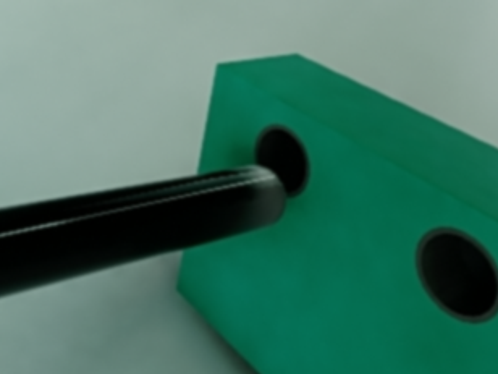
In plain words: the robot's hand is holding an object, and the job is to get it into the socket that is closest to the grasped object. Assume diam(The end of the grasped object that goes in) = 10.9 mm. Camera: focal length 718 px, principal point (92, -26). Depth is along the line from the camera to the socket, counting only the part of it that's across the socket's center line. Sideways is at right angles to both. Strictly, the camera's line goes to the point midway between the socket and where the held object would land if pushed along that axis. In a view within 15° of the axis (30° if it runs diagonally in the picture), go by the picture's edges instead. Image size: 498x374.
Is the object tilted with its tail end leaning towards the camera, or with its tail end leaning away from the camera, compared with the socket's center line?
towards
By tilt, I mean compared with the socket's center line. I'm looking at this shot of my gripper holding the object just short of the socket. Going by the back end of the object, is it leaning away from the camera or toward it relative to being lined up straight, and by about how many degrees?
Toward the camera, 10°
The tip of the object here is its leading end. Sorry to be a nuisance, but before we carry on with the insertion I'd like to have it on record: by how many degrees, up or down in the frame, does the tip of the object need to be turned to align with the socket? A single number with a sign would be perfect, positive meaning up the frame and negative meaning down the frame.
+2°
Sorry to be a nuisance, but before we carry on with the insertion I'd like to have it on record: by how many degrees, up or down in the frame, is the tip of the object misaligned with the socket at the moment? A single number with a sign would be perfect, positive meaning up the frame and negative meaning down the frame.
-2°
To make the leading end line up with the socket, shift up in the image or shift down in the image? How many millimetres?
5.1 mm up
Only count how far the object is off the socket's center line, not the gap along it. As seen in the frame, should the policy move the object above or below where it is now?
Above
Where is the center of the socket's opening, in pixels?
(281, 160)
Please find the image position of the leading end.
(264, 194)
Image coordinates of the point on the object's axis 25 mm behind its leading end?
(173, 214)
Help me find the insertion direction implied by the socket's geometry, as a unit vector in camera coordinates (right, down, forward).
[0.84, -0.03, 0.54]
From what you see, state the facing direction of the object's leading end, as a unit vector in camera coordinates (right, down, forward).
[0.74, 0.08, 0.66]
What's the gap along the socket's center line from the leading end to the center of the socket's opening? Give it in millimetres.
6.4 mm
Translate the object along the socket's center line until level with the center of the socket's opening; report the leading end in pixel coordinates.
(288, 188)
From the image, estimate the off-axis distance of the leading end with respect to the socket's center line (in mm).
5.1
